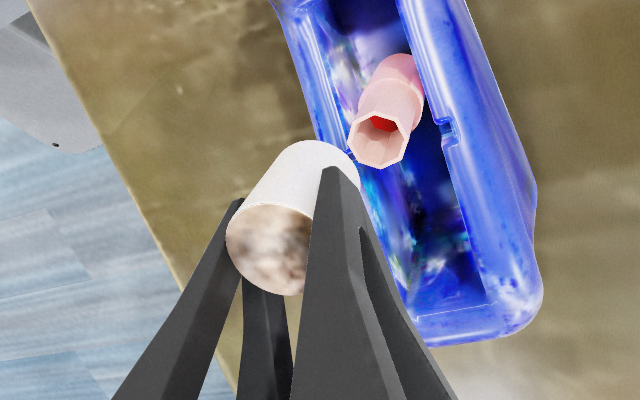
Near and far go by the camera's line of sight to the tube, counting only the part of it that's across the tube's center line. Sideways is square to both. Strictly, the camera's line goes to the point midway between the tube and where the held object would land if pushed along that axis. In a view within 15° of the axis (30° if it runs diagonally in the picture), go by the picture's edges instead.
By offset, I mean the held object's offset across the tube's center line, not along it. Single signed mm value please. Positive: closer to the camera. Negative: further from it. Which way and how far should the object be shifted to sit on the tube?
6.3
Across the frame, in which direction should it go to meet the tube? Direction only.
right
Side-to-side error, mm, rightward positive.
-11.6 mm
